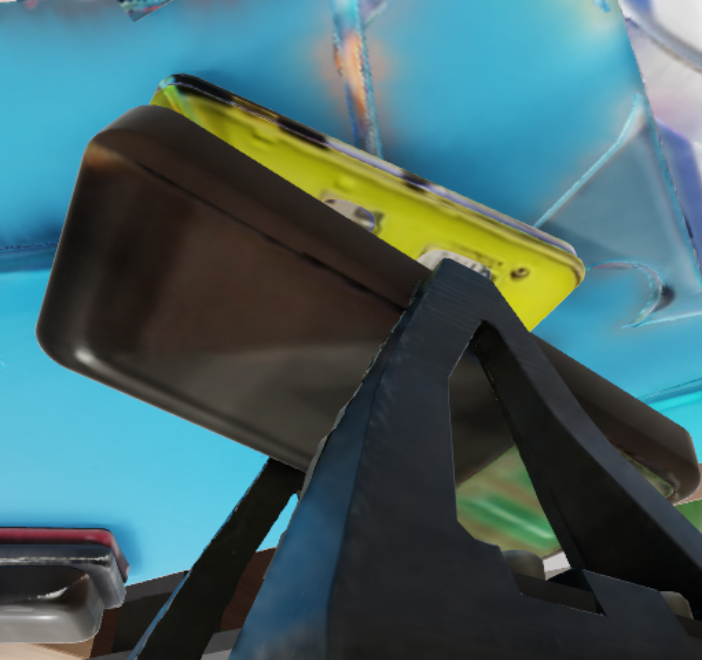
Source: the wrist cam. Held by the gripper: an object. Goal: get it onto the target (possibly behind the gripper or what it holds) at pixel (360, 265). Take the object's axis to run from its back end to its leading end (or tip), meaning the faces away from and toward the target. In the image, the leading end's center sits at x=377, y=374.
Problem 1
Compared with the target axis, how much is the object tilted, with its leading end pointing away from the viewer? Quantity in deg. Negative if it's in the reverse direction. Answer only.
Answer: 5

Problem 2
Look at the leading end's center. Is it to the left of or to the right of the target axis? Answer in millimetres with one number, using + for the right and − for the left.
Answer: 3

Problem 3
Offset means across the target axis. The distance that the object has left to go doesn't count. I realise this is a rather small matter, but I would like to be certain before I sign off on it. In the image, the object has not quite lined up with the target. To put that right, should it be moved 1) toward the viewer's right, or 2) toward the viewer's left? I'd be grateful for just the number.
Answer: 2

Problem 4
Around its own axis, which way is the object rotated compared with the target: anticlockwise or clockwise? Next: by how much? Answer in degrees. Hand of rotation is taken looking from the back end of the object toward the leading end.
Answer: clockwise, 4 degrees

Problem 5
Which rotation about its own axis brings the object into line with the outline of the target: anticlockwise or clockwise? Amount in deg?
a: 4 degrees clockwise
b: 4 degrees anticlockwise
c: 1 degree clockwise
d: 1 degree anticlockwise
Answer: b
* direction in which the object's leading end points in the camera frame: [0.15, -0.69, 0.71]
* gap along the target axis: 37 mm
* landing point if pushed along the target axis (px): x=370, y=263
